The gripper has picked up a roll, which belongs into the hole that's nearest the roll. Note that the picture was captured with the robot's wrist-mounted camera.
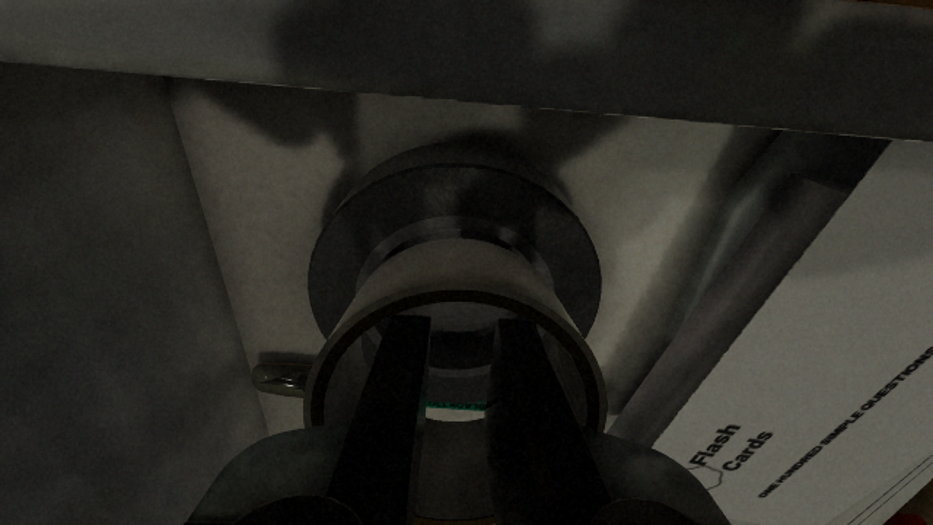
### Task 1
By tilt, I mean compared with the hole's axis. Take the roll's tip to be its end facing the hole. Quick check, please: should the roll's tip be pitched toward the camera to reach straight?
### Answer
Yes
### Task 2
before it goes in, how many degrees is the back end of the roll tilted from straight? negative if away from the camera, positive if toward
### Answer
+13°
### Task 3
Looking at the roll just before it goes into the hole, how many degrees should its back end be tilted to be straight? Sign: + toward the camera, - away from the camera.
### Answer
-13°
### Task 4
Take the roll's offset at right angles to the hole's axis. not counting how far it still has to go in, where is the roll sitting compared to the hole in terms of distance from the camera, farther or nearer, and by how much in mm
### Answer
nearer, 10.6 mm
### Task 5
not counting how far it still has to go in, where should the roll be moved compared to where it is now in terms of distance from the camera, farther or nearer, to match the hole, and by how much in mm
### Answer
farther, 10.6 mm
